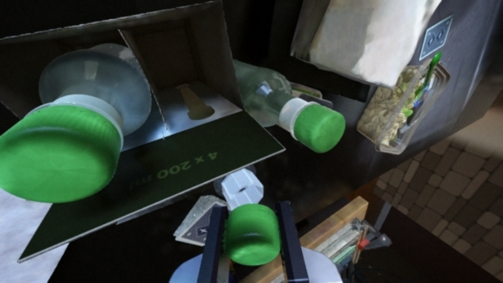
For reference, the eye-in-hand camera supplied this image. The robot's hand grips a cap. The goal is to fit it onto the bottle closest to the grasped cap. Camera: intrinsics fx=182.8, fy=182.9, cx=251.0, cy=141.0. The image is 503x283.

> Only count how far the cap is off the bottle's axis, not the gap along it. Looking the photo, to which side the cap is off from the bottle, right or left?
Left
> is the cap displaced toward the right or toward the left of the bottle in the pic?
toward the left
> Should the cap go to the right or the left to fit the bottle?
It should go to the right.
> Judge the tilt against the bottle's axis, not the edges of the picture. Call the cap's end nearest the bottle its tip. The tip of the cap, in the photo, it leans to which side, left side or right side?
right
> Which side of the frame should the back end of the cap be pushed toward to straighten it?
Right
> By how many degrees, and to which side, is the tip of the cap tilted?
25° to the right
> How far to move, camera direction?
10.0 mm toward the camera.
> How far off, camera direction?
10.0 mm too far from the camera.
